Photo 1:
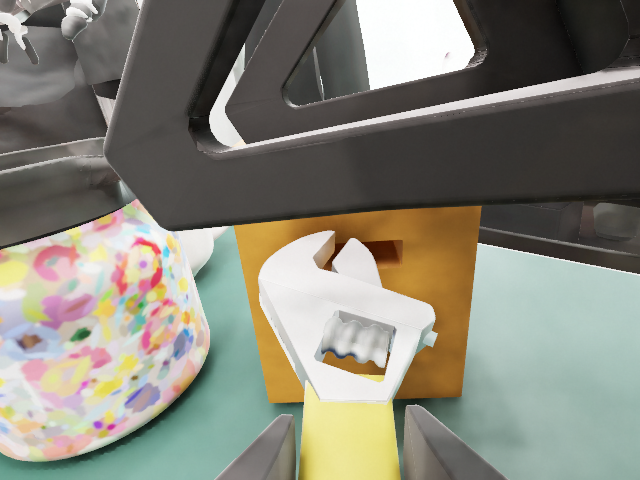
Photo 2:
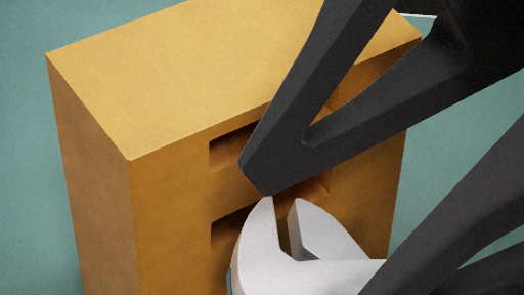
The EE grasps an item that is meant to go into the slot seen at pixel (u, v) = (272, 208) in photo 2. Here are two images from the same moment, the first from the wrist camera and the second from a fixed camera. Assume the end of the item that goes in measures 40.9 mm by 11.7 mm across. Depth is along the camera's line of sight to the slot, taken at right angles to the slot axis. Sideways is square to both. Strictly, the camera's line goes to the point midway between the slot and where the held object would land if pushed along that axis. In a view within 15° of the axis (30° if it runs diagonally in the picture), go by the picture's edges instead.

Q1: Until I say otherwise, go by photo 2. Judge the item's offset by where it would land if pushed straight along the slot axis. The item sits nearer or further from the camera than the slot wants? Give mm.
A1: Nearer, 12.3 mm.
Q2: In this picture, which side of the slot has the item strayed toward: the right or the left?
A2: It has strayed toward the left.
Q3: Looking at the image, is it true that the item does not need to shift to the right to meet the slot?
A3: No
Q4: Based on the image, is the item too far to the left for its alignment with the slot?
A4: Yes
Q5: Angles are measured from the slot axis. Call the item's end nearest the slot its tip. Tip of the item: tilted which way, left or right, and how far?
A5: 7° to the right
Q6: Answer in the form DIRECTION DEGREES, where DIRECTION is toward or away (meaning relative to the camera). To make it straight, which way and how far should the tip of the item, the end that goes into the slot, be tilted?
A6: away 11
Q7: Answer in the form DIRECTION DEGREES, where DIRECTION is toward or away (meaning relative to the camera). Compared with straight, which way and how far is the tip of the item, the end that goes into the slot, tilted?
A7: toward 11
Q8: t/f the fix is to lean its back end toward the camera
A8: true
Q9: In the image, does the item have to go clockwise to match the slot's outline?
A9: No.
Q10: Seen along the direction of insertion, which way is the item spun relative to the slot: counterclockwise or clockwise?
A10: It's spun clockwise.
